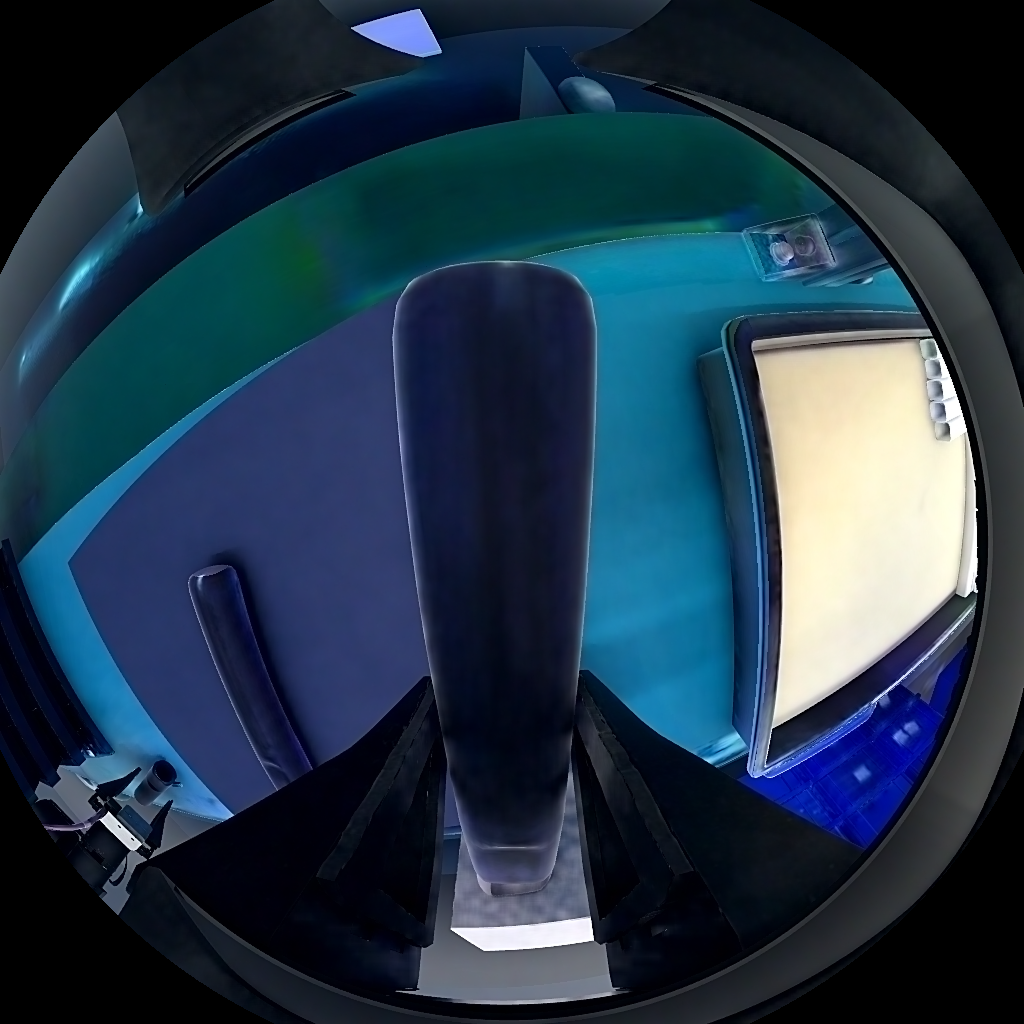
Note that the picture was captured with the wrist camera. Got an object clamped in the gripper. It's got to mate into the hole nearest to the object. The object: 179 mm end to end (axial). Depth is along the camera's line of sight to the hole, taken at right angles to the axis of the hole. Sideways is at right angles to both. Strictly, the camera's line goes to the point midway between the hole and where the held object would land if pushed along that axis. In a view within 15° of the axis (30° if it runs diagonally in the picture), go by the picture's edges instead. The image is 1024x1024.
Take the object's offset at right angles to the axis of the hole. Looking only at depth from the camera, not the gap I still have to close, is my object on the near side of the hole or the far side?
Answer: It's on the near side.

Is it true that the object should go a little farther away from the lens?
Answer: Yes

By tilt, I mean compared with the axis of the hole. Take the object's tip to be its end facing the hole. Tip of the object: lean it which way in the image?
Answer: Right

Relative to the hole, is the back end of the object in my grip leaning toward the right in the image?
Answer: Yes

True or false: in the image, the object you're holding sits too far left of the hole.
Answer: False

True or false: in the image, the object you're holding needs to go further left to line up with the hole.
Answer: True

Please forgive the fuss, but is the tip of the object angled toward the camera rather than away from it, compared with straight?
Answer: No

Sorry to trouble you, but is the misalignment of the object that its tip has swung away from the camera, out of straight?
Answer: Yes
